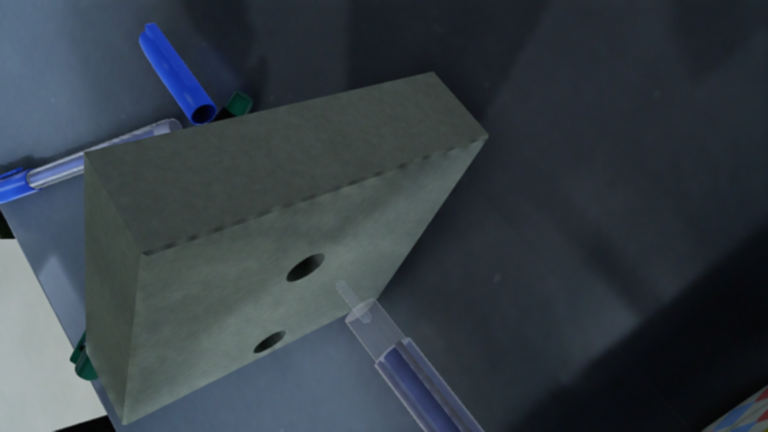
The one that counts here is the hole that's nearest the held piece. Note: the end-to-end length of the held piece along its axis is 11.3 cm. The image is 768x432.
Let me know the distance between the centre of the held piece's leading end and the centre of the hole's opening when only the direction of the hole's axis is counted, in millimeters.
10.5
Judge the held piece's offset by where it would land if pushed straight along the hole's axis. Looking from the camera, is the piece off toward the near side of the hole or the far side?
Near side
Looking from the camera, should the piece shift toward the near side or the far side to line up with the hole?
Far side
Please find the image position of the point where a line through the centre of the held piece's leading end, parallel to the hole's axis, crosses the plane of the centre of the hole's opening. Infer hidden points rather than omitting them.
[311, 243]
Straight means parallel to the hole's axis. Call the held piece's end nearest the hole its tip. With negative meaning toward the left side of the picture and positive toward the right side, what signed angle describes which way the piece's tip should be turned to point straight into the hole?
+3°
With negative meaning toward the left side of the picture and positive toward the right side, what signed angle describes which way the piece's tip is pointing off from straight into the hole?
-3°
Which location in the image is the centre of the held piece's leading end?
[338, 281]
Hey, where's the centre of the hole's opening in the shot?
[305, 267]
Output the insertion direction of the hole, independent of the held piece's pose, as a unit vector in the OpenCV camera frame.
[-0.57, -0.75, 0.33]
